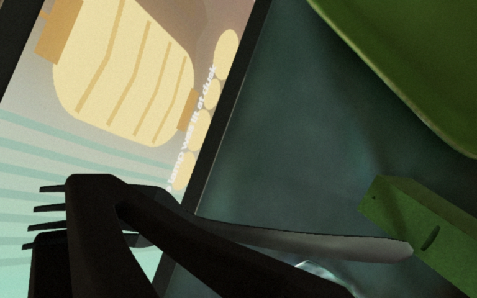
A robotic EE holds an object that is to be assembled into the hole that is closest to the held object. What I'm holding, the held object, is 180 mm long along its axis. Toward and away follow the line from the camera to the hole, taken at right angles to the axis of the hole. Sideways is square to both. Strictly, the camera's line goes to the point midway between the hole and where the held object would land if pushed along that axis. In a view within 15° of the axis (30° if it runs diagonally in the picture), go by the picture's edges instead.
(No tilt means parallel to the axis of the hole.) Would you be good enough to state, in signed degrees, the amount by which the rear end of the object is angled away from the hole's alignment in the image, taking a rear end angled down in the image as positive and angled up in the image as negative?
-10.5°

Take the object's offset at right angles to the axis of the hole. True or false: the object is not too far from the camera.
False

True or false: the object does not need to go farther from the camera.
True

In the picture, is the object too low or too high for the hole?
It's too low in the picture.

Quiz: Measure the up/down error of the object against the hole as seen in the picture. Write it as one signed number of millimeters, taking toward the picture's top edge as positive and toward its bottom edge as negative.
-6 mm

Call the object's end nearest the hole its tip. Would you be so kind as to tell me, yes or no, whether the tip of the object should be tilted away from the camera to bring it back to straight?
Yes

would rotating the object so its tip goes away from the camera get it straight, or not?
yes

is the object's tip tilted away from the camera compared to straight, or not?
no
